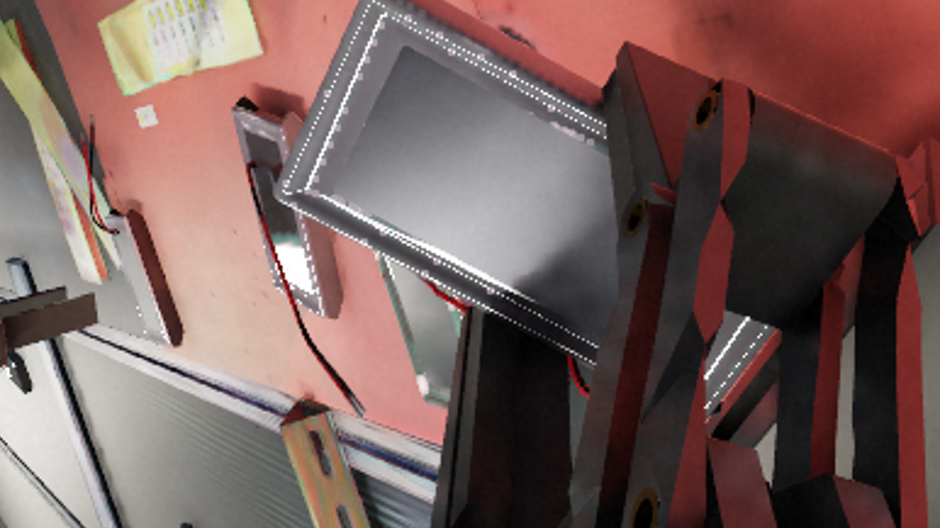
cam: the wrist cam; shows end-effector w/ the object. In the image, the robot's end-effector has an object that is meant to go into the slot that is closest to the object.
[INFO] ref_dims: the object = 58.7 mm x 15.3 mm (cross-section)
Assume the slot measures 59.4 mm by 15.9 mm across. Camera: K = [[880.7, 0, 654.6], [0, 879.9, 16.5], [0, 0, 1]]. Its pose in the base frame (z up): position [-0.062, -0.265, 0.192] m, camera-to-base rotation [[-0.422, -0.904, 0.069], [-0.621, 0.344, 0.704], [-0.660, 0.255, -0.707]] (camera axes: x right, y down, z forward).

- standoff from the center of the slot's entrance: 2.2 mm
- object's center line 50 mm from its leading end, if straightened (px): (597, 206)
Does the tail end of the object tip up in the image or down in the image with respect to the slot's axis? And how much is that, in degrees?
down, 5 degrees
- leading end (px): (781, 329)
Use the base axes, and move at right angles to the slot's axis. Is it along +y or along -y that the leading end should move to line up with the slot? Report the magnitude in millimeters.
+y, 4.1 mm
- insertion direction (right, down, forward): [0.84, 0.54, -0.09]
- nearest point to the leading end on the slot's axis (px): (759, 368)
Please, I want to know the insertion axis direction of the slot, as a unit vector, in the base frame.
[-0.84, -0.40, -0.35]
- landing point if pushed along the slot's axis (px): (790, 334)
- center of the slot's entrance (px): (768, 374)
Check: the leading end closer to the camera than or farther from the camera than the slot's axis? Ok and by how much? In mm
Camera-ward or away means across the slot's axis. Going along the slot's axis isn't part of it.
Hard to tell from this view: somewhere between 2.0 mm closer and 8.0 mm farther. A closer look or another angle would help.
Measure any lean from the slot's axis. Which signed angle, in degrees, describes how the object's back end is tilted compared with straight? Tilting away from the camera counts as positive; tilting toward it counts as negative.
-8°
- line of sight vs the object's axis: 70 degrees
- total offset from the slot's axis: 9.9 mm
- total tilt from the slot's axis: 9 degrees
